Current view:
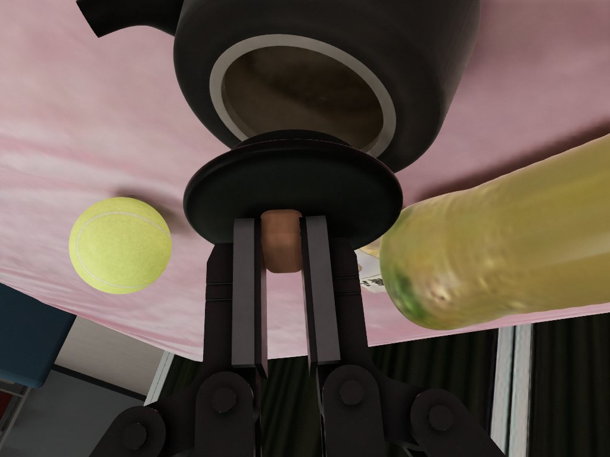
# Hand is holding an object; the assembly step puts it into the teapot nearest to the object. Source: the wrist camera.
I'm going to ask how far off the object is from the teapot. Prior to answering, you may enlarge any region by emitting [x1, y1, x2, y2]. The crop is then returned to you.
[90, 0, 470, 380]
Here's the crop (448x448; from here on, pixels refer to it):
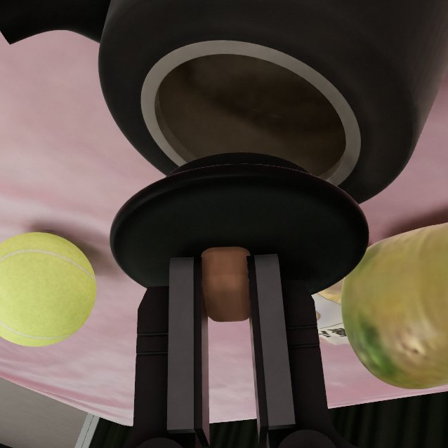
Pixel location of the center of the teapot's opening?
(248, 133)
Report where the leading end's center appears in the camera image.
(239, 207)
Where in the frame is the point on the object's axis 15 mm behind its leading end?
(240, 260)
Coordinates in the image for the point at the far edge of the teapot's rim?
(231, 187)
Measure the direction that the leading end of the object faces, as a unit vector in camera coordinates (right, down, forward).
[-0.03, -0.87, 0.49]
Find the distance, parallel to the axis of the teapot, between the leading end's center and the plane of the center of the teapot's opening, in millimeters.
21.2 mm
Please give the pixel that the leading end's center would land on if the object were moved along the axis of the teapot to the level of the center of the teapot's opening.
(259, 142)
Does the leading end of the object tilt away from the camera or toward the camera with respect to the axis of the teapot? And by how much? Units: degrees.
3° away
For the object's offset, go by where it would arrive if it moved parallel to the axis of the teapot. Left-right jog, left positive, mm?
3.4 mm
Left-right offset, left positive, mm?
-3.4 mm
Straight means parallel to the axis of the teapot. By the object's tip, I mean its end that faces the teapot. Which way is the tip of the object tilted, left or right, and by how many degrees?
Left, 15 degrees
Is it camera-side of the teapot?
No.
